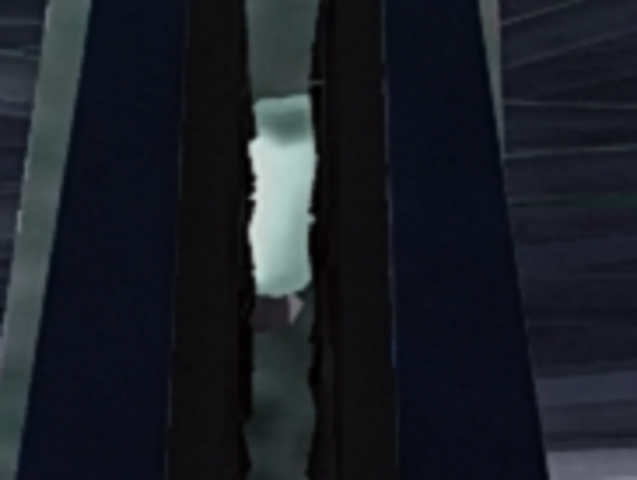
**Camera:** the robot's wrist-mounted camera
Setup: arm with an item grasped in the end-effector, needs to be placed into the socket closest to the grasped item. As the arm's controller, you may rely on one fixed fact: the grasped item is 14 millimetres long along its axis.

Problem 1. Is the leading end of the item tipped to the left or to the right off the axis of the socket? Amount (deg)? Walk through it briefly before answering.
Leading end at (276, 296)
10 mm back along its center line: (281, 164)
If it were straight, that would be at (268, 164)
The difference has a component of 12.4 px to the right
At about 20.03 px/mm, that's 12.4 / 20.03 = 0.6 mm
Its rear end leans asin(0.6 / 10) = 3° that way, so its leading end points to the left
Answer: Left, 3°
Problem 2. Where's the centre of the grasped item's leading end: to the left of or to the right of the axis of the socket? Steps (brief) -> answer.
Leading end at (276, 296), socket at (255, 311)
Gap along the axis ≈ 1.4 mm
Pushed straight in, it lands at (277, 312)
Its miss has a component of 21.4 px to the right
Scale that way ≈ 18.95 px/mm
Offset = 21.4 / 18.95 = 1.1 mm
Answer: Right
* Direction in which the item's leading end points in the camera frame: [-0.04, 0.73, 0.68]
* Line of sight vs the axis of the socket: 41°
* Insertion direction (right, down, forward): [0.03, 0.73, 0.68]
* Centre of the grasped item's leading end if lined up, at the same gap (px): (254, 294)
